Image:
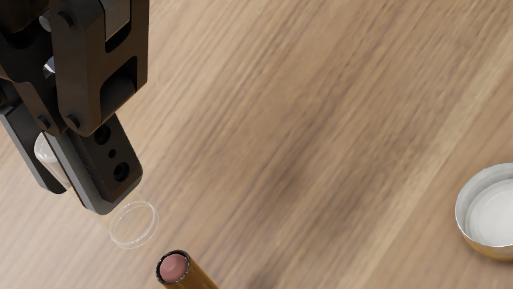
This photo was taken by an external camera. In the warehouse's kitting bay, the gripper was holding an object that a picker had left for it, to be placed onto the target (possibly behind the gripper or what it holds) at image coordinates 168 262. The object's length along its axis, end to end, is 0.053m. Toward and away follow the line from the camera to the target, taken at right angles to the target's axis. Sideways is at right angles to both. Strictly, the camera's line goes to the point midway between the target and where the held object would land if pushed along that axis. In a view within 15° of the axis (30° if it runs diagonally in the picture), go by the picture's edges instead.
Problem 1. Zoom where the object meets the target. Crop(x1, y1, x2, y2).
crop(90, 149, 230, 289)
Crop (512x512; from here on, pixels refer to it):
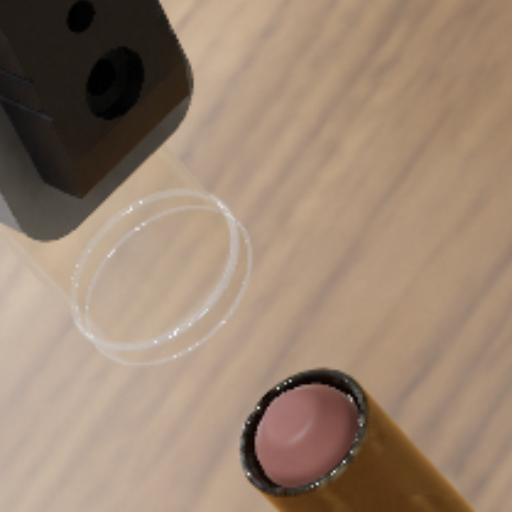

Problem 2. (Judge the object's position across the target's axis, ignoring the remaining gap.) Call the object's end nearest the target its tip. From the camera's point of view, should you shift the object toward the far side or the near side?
The far side

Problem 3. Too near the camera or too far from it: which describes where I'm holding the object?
Too near the camera.
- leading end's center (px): (169, 285)
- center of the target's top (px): (288, 415)
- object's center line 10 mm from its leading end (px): (117, 229)
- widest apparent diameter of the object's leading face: 190 px
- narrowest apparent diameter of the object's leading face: 131 px
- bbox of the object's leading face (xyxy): [86, 206, 252, 367]
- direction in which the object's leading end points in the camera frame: [0.41, 0.58, 0.70]
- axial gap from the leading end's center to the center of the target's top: 32 mm
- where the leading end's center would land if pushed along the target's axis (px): (324, 450)
